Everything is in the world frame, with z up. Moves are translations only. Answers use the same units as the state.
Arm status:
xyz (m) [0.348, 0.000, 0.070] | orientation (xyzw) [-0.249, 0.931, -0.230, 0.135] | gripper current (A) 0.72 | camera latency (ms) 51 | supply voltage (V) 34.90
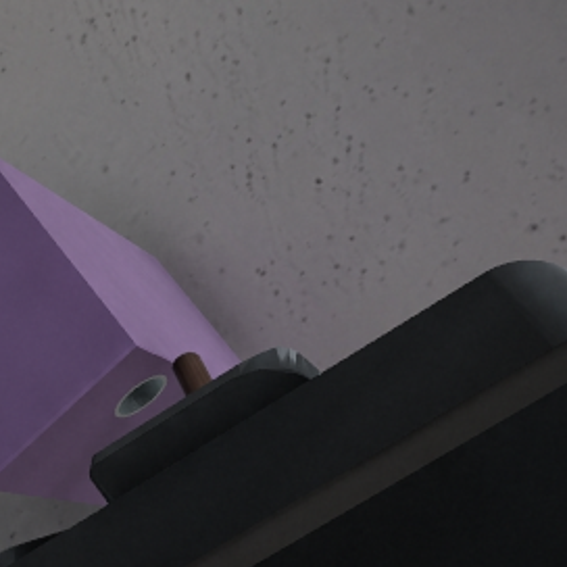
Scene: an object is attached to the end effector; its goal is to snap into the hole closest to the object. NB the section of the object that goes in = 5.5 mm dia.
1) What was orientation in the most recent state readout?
[-0.249, 0.931, -0.230, 0.135]
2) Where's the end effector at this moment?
[0.348, 0.000, 0.070]
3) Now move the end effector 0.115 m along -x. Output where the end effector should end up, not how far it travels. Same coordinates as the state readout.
[0.233, 0.000, 0.070]
